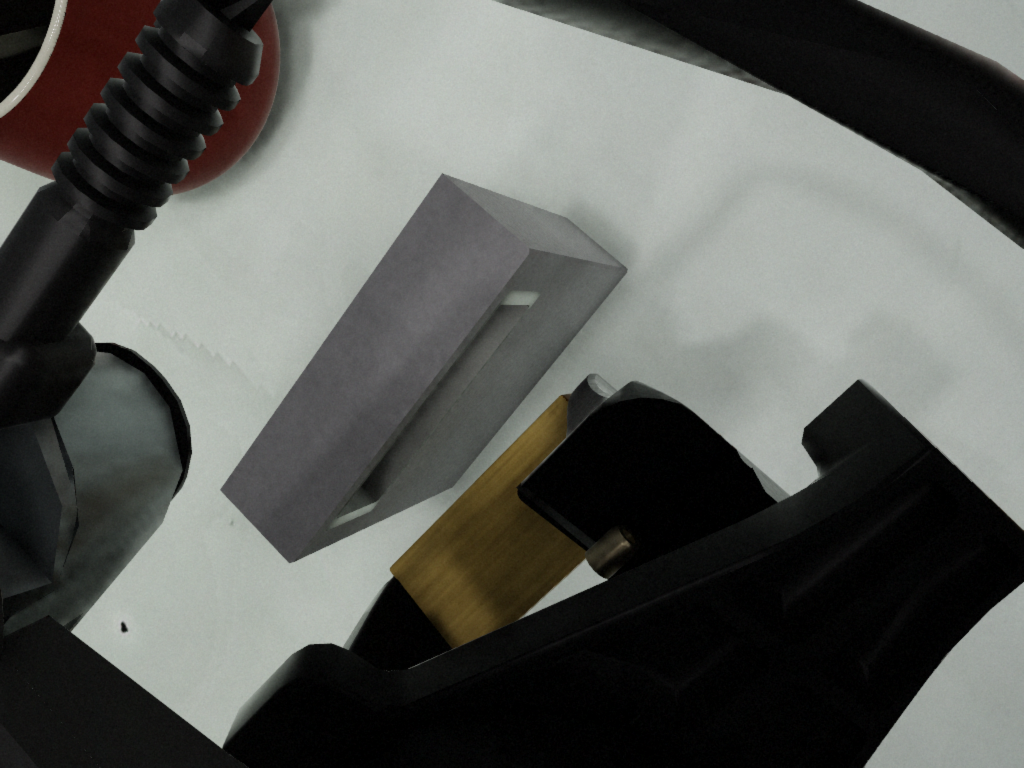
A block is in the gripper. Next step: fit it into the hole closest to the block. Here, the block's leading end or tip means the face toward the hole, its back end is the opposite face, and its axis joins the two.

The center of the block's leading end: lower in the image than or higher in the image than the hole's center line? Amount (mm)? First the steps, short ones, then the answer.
Leading end at [483, 480], hole at [433, 412]
Gap along the axis ≈ 18.1 mm
Pushed straight in, it lands at [427, 426]
Its miss has a component of 14.5 px down in the image
Scale that way ≈ 4.47 px/mm
Offset = 14.5 / 4.47 = 3.2 mm
Answer: 3.2 mm lower
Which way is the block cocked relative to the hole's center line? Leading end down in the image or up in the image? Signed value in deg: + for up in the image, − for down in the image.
5
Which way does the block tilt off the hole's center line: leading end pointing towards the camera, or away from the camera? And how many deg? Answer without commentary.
0 degrees
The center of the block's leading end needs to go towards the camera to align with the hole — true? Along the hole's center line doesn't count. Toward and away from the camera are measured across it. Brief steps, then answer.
Leading end at [483, 480], hole at [433, 412]
Gap along the axis ≈ 18.1 mm
Pushed straight in, it lands at [427, 426]
Its miss has a component of 5.3 px away from the camera
Scale that way ≈ 1.13 px/mm
Offset = 5.3 / 1.13 = 4.7 mm
Answer: Yes
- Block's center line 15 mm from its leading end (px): [528, 531]
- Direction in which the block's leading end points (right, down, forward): [-0.65, -0.72, 0.22]
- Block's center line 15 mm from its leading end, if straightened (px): [532, 527]
